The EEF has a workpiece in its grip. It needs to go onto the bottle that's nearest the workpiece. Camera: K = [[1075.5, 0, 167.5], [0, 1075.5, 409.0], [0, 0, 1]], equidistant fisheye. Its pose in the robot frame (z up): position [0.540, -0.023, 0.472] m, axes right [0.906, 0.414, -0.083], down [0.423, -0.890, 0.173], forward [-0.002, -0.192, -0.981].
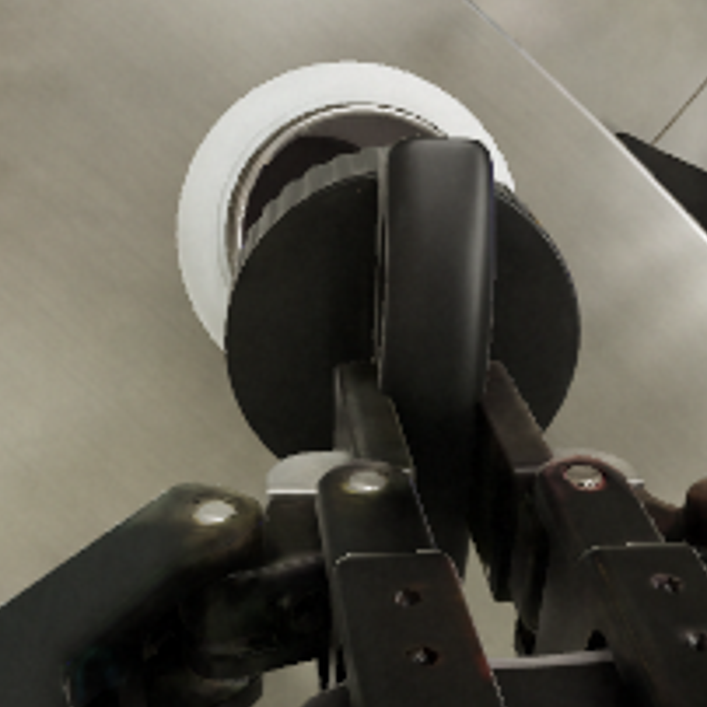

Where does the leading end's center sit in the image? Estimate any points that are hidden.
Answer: (395, 309)
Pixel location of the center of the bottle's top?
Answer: (365, 236)
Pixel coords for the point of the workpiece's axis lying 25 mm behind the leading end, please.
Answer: (407, 357)
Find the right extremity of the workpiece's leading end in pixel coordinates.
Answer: (558, 315)
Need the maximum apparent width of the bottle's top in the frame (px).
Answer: 264
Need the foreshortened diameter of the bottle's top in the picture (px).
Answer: 258
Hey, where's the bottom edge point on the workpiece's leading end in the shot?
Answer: (386, 458)
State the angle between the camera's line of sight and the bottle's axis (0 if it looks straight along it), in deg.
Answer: 5.7
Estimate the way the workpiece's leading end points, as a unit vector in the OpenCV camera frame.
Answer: [0.11, -0.43, 0.90]
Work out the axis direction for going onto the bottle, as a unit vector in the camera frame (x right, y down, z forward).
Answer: [0.08, -0.17, 0.98]
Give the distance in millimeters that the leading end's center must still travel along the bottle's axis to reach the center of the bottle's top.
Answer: Hard to tell when looking along the axis: probably 10 to 36 mm. A look from the side would settle it.
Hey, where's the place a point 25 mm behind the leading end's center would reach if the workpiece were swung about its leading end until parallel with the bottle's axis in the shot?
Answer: (413, 321)
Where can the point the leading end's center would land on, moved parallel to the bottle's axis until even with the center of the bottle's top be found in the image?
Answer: (383, 301)
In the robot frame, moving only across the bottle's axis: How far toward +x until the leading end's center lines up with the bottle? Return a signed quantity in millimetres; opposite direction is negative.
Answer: -10
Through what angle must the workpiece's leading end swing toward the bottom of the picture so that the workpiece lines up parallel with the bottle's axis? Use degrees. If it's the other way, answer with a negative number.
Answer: 15.5
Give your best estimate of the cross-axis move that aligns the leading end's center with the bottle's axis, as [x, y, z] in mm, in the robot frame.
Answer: [-10.0, 11.3, 0.0]
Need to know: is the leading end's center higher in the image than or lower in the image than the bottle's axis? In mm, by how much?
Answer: 14 mm lower
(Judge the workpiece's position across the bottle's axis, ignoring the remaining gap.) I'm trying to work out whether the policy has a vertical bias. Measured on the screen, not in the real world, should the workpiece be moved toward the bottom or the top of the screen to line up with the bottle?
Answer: Top
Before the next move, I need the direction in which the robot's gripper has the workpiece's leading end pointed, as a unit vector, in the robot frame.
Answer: [-0.09, 0.25, -0.96]
